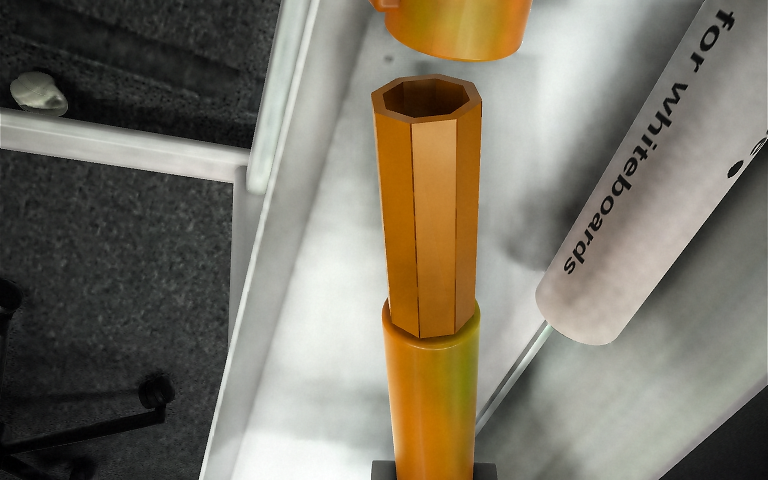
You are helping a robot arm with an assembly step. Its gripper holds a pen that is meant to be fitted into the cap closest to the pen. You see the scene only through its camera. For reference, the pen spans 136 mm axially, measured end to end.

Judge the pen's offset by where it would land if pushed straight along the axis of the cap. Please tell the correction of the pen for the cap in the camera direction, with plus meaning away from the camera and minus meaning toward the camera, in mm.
+3.3 mm
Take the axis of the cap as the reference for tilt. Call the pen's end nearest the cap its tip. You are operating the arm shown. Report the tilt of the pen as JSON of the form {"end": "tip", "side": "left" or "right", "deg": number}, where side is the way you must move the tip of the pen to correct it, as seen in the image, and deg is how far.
{"end": "tip", "side": "right", "deg": 11}
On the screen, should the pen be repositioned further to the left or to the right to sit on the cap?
It should be repositioned further to the right.
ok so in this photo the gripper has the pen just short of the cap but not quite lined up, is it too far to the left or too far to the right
too far to the left
